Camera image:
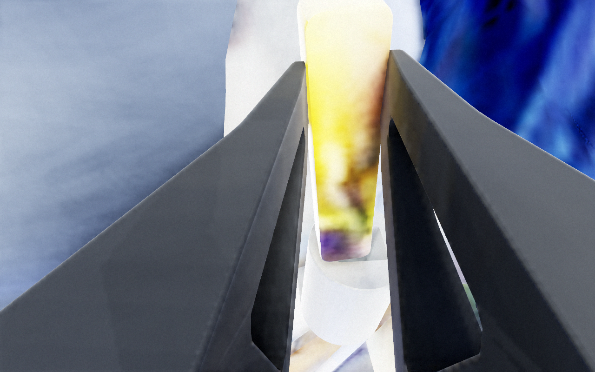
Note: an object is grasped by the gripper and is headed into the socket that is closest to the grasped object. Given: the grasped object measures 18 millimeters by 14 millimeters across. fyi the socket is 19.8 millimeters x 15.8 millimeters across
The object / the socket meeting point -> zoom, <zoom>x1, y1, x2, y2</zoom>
<zoom>200, 90, 440, 330</zoom>
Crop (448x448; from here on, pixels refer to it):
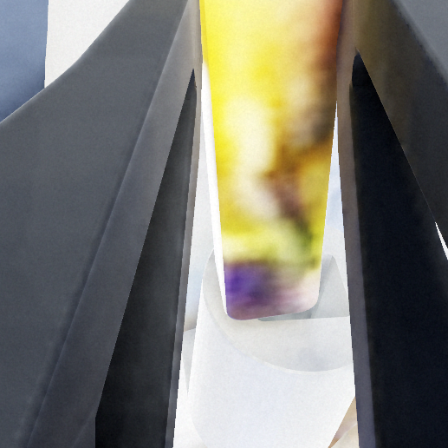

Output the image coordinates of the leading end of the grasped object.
[265, 289]

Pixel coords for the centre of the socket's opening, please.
[297, 286]

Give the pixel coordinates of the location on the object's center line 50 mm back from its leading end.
[265, 86]

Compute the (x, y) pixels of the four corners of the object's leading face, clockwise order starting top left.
[219, 267], [297, 256], [314, 313], [230, 325]

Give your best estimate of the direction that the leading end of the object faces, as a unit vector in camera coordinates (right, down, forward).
[0.09, 0.71, 0.70]

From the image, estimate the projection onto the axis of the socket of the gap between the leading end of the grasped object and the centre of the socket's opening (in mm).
4.2 mm

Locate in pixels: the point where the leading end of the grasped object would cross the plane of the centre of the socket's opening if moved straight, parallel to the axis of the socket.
[262, 301]

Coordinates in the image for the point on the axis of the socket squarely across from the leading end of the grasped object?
[300, 274]

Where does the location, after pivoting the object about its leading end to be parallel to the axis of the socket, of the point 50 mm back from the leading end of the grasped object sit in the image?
[313, 89]

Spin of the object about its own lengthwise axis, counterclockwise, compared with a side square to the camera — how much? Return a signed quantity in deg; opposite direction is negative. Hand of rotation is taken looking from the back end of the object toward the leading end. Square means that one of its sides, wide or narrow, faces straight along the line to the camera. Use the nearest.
11

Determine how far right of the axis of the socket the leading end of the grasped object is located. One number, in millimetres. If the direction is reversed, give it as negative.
-5.9

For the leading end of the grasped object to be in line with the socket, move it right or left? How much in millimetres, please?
Right, 5.9 mm

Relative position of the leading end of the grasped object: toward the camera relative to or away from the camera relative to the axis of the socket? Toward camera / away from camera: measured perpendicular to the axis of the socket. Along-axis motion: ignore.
Toward

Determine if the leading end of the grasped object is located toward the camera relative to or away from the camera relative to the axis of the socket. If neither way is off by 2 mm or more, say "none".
Toward

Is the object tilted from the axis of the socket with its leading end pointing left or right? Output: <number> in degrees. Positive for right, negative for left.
8

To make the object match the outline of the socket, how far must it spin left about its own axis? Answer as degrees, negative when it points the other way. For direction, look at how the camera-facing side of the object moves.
1

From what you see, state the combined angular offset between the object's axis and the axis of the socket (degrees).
8°
